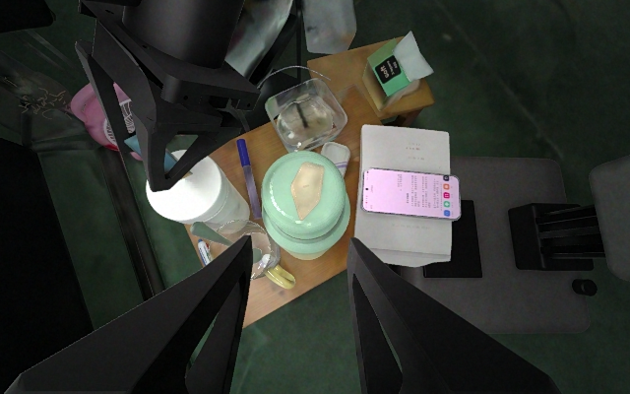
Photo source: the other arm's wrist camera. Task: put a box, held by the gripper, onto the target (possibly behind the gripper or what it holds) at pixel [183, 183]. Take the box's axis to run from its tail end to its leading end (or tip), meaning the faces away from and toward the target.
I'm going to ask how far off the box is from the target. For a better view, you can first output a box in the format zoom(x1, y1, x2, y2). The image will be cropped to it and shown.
zoom(130, 120, 270, 260)
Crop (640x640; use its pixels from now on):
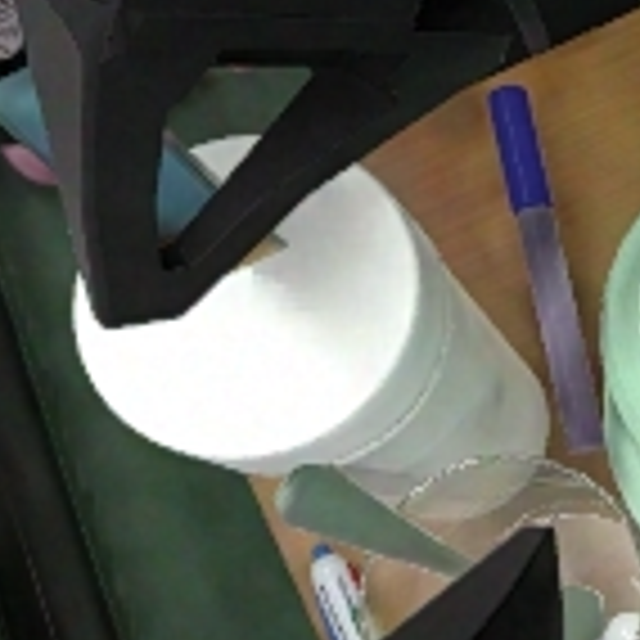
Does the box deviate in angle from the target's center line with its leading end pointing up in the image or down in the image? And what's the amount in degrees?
Up, 2°
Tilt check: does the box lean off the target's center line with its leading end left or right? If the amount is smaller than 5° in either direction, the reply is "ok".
ok
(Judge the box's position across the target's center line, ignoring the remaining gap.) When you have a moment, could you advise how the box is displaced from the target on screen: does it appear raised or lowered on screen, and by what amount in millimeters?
Raised, 9.4 mm
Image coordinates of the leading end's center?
[173, 196]
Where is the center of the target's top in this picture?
[246, 290]
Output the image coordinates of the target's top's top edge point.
[263, 132]
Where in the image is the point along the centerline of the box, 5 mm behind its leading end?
[160, 188]
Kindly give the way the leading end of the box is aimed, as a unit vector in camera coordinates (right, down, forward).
[-0.04, 0.19, 0.98]
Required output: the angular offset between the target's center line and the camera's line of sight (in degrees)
27°
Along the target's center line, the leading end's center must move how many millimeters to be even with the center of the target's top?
31.7 mm
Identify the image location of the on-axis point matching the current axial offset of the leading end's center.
[175, 245]
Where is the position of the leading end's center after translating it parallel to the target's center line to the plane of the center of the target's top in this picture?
[243, 247]
